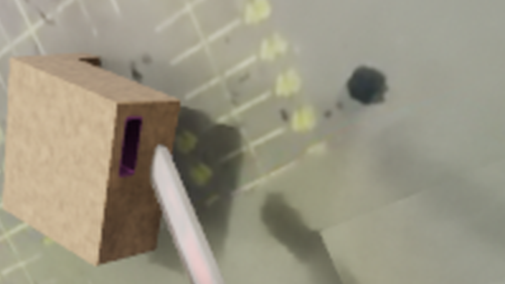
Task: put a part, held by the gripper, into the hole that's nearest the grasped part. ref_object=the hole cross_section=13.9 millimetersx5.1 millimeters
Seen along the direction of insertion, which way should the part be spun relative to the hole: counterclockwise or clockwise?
It should be spun clockwise.
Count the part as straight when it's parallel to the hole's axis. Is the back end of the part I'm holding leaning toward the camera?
Yes.
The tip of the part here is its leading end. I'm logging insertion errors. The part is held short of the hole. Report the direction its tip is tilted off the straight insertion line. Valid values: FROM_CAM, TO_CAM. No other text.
FROM_CAM
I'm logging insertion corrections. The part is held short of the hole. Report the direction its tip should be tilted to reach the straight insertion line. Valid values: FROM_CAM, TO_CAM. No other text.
TO_CAM
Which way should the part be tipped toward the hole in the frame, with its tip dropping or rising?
dropping
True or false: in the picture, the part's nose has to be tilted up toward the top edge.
False
